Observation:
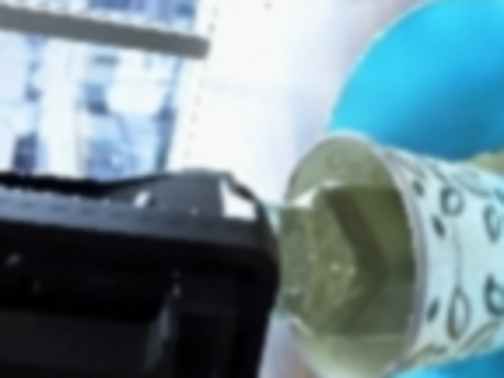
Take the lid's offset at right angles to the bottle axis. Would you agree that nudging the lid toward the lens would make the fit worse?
Yes
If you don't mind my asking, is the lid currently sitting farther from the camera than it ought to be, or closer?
closer
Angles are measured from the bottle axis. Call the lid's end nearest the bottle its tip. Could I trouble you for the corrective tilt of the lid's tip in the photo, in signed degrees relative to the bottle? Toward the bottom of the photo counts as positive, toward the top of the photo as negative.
+9.2°
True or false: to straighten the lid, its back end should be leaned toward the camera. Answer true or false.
false
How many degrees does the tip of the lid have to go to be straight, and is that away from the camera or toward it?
7.1°, toward the camera
